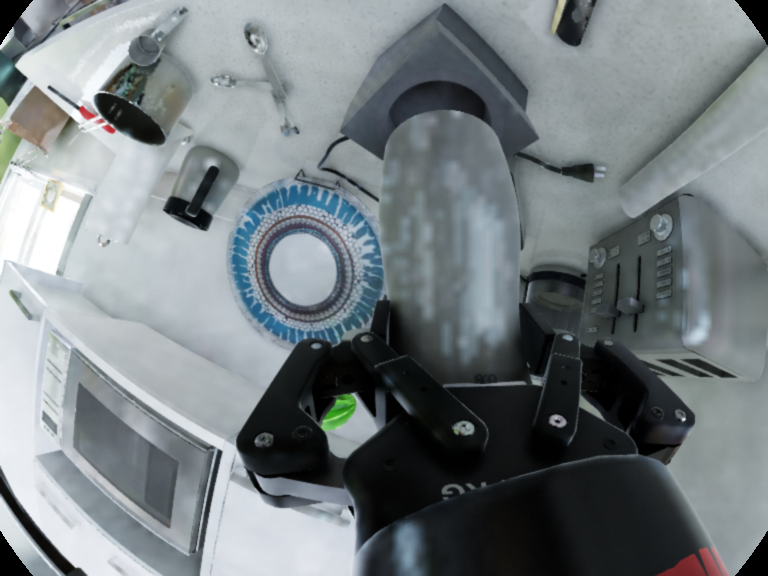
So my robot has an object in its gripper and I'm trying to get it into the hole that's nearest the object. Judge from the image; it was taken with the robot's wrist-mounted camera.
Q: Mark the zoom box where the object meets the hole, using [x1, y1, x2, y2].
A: [230, 0, 680, 450]
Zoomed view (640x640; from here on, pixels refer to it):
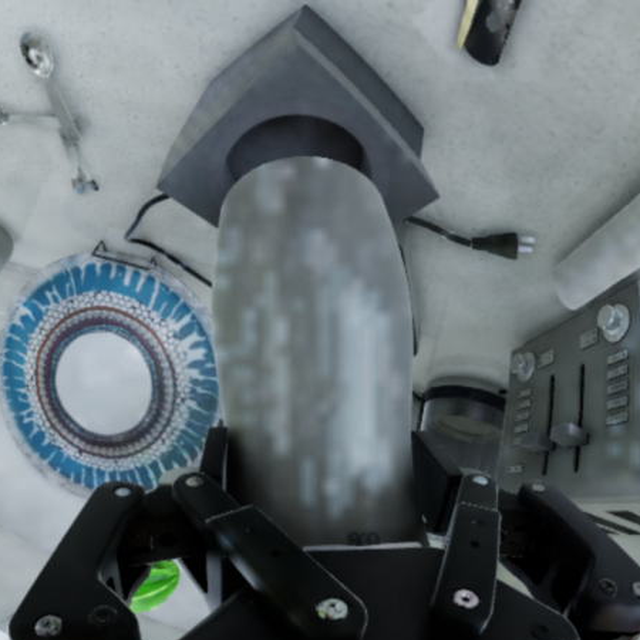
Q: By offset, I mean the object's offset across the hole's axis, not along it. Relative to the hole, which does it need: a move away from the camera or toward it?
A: away
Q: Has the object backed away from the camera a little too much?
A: No
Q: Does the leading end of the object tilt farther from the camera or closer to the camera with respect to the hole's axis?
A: closer
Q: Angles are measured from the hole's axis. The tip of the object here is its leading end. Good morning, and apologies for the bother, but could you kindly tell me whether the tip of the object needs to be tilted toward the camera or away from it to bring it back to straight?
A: Away
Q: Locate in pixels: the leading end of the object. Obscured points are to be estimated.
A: [302, 215]
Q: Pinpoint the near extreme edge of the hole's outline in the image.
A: [288, 114]
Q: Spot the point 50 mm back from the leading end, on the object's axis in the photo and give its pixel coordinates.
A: [310, 298]
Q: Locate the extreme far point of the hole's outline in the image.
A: [304, 238]
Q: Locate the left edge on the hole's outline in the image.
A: [224, 190]
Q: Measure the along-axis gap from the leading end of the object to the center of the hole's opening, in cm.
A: 4.38 cm
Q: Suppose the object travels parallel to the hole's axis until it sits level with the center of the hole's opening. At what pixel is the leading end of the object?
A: [297, 172]
